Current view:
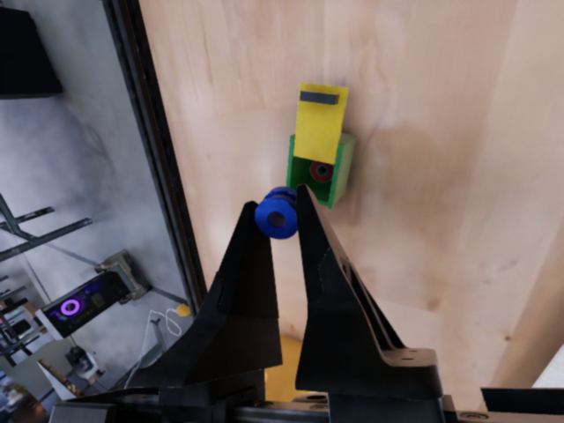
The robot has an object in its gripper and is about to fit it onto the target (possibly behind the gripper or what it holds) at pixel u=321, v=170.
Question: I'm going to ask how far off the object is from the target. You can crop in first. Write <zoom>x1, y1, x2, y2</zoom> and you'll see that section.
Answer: <zoom>270, 120, 410, 260</zoom>
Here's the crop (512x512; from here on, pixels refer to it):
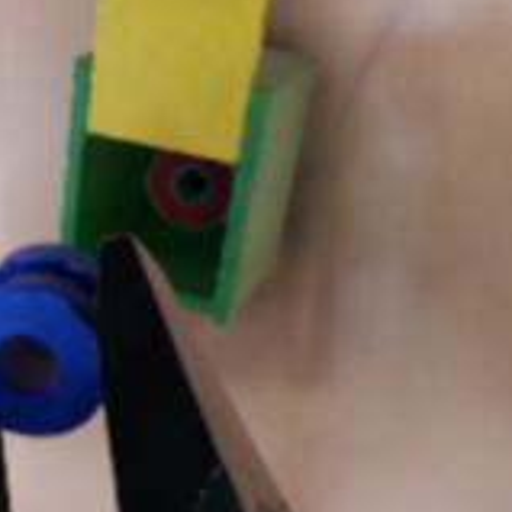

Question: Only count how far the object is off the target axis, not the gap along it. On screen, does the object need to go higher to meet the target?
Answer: No

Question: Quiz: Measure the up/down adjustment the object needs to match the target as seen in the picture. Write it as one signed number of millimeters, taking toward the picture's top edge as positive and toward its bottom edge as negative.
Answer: -4 mm

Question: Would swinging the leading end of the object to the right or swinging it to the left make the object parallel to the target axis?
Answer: Right
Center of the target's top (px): (191, 185)
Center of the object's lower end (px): (56, 314)
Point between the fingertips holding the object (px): (35, 278)
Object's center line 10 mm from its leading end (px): (34, 350)
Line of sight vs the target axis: 25°
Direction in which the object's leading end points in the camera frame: [0.27, -0.45, 0.85]
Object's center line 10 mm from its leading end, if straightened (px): (19, 346)
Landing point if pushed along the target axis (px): (221, 170)
